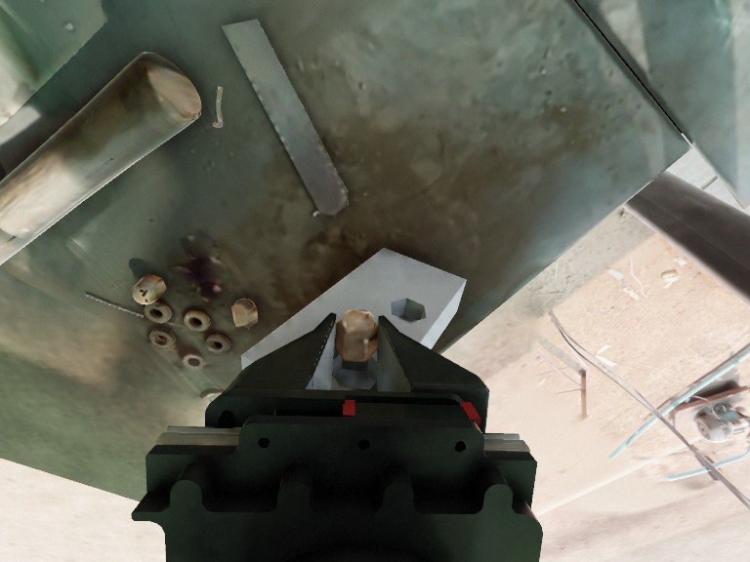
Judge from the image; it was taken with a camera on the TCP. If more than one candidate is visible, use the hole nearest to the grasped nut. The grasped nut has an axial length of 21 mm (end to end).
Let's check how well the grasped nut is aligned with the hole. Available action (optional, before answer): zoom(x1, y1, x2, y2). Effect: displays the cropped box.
zoom(290, 280, 430, 420)
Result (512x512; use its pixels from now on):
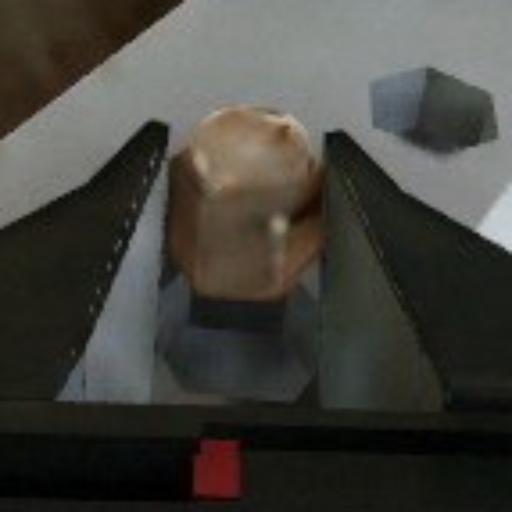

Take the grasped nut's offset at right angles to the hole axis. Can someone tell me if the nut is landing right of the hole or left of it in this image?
It's landing left of it.

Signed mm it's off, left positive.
1 mm

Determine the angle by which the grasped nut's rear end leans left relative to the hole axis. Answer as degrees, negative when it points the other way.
2

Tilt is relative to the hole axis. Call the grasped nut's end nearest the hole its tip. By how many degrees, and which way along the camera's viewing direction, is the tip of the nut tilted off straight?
4° toward the camera

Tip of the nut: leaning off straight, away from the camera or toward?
Toward

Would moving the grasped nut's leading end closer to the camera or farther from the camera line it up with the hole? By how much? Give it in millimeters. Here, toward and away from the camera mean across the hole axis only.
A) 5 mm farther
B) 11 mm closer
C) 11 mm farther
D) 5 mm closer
D

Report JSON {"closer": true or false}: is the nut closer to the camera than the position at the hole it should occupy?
{"closer": false}

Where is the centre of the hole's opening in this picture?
(240, 327)

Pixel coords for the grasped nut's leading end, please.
(240, 258)

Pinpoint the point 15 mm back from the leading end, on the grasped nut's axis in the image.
(250, 161)

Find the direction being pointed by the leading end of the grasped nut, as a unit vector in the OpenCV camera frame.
[-0.10, 0.86, 0.49]

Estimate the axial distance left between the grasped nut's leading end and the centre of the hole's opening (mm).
6

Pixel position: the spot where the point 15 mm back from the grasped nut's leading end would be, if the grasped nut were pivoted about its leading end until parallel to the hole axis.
(252, 167)

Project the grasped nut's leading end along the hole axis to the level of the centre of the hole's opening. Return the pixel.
(235, 295)
